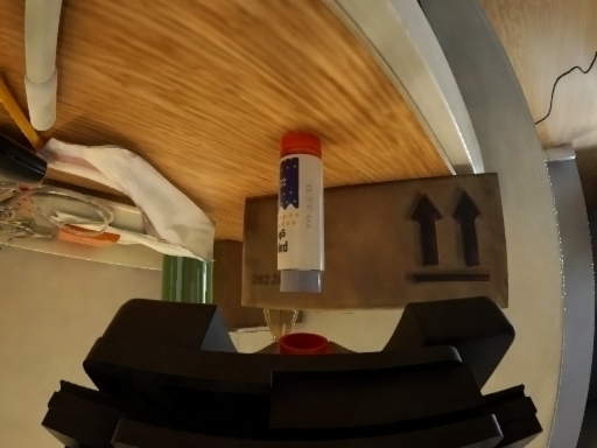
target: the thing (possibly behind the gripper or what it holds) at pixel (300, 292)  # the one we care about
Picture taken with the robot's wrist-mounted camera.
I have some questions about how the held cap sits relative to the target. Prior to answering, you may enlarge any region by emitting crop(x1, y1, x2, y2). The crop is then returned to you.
crop(240, 270, 360, 390)
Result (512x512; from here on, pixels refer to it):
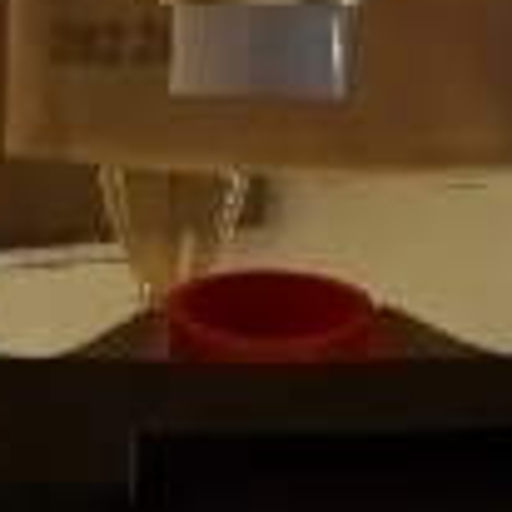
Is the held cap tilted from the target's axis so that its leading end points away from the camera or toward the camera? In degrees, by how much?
Toward, 12°
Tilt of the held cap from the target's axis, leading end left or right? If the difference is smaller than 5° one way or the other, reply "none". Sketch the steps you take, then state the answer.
Leading end at x=270, y=303
10 mm back along its center line: x=267, y=374
If it were straight, that would be at x=268, y=379
The difference has a component of 0.2 px left
At about 7.83 px/mm, that's 0.2 / 7.83 = 0.0 mm
Its rear end leans asin(0.0 / 10) = 0° that way
Answer: none
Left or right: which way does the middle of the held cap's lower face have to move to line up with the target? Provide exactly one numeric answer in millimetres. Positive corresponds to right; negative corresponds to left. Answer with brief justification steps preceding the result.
Leading end at x=270, y=303, target at x=257, y=95
Gap along the axis ≈ 26.8 mm
Pushed straight on, it lands at x=274, y=96
Its miss has a component of 16.9 px right
Scale that way ≈ 7.9 px/mm
Offset = 16.9 / 7.9 = 2.1 mm
Answer: -2.1
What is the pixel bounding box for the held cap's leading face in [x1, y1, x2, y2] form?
[164, 269, 375, 344]
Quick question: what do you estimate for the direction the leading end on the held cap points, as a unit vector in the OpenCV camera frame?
[0.02, -1.00, 0.02]
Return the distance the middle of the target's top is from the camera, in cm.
16.3 cm
